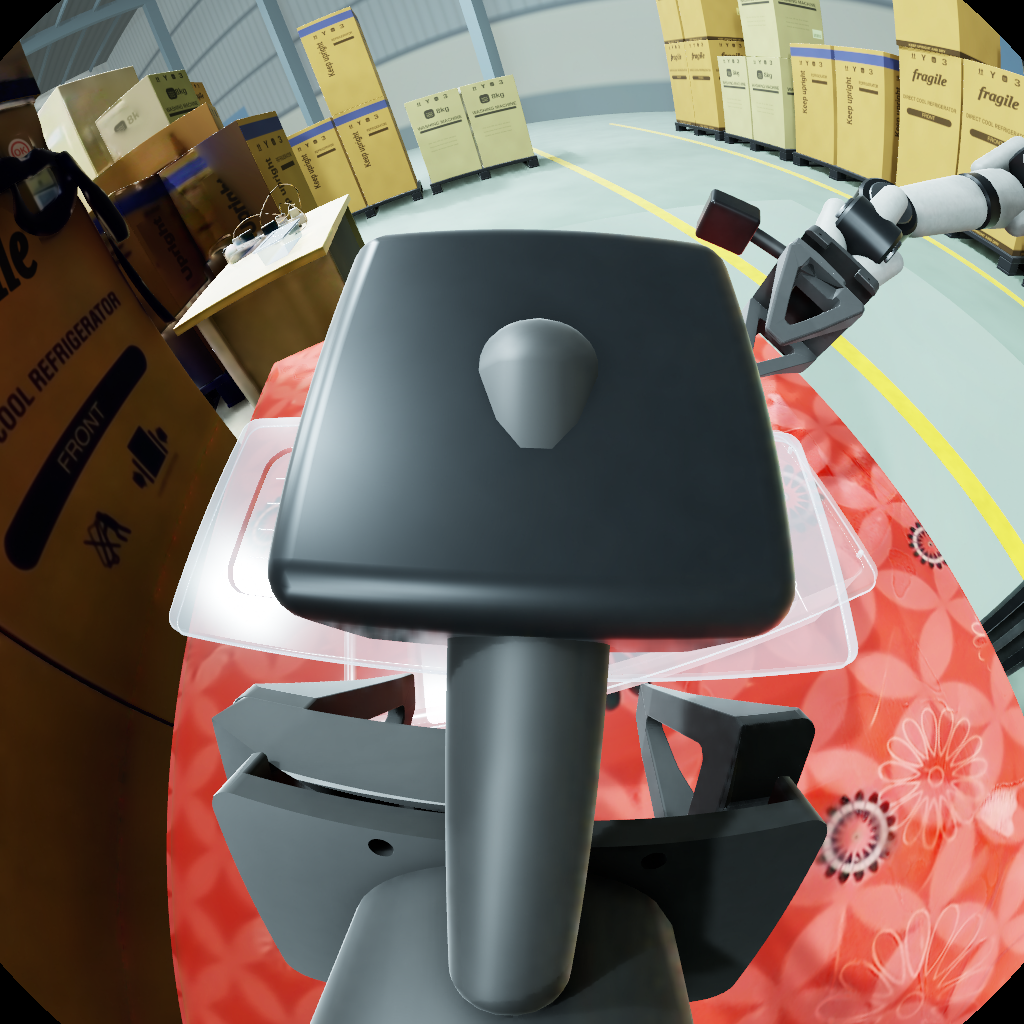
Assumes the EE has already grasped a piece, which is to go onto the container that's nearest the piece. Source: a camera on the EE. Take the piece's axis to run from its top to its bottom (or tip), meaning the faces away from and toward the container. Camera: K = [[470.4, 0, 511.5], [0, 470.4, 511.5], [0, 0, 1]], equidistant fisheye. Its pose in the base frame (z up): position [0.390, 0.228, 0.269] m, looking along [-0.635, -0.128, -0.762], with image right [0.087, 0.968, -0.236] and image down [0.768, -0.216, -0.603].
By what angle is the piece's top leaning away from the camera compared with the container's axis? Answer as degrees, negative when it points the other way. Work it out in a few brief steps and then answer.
If it were straight, the piece would be seen about 38° from end-on
It's seen about 30° from end-on
Its top leans 38 - 30 = 8° closer to the camera, so its bottom points farther from the camera
Answer: -8
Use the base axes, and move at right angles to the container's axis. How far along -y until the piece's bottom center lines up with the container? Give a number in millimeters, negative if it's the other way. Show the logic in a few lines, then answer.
Move right ≈ 32.8 mm, along [-0.10, 1.00, 0.00]
Move farther from the camera ≈ 3.4 mm, along [-1.00, -0.10, 0.00]
y: 32.8 × 1.0 + 3.4 × -0.1 = 32.5 mm
Answer: -32.5
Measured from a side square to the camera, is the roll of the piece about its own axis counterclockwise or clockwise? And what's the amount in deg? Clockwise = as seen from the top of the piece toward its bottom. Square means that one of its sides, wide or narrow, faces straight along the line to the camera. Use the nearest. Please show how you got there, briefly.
Across its bottom, its midline runs from (211, 518) to (825, 541)
Square to the camera, that would run from (201, 549) to (814, 510)
So it's rolled about 7° clockwise
Answer: clockwise, 7°
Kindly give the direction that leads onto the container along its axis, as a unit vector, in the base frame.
[0.00, 0.00, -1.00]
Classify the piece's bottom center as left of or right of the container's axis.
left
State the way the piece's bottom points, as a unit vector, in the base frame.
[-0.12, -0.20, -0.97]
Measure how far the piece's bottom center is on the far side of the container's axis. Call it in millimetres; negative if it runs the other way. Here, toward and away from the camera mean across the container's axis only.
-3.4
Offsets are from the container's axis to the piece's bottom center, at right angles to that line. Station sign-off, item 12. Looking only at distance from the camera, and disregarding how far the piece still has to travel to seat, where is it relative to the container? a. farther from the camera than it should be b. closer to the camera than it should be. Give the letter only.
b
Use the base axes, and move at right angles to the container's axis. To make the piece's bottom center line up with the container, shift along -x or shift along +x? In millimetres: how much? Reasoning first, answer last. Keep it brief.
Move right ≈ 32.8 mm, along [-0.10, 1.00, 0.00]
Move farther from the camera ≈ 3.4 mm, along [-1.00, -0.10, 0.00]
x: 32.8 × -0.1 + 3.4 × -1.0 = -6.7 mm
Answer: -x, 6.7 mm
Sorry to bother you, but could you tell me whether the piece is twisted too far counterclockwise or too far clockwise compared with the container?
Clockwise
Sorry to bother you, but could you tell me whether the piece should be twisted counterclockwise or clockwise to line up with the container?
Counterclockwise
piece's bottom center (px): (508, 532)
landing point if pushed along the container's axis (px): (534, 594)
